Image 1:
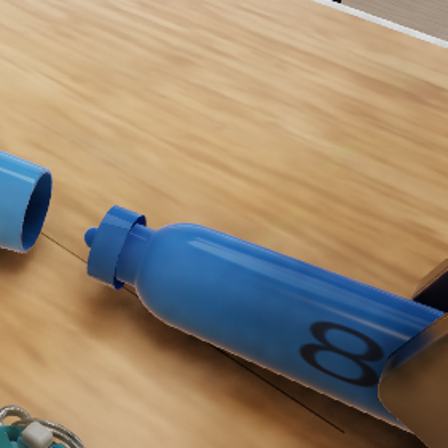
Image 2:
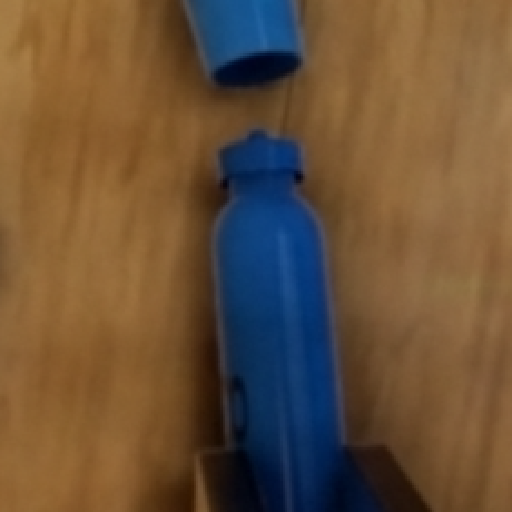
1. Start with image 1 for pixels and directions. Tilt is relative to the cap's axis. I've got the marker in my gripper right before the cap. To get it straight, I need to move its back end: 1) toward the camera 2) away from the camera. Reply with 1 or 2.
2
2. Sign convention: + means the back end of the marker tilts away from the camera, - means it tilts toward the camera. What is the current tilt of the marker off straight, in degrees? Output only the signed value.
-4
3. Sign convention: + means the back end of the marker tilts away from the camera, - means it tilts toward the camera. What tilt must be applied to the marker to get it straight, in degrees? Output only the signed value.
+4
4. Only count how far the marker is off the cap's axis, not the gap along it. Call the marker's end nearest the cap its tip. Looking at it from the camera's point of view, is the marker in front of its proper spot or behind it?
front
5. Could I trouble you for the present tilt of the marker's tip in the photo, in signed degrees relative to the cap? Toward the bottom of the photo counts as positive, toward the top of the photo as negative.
-4°
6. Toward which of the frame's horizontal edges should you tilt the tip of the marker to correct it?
Toward the bottom edge
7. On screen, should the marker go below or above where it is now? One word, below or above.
above
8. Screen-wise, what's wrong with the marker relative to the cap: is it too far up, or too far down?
It's too far down on the screen.
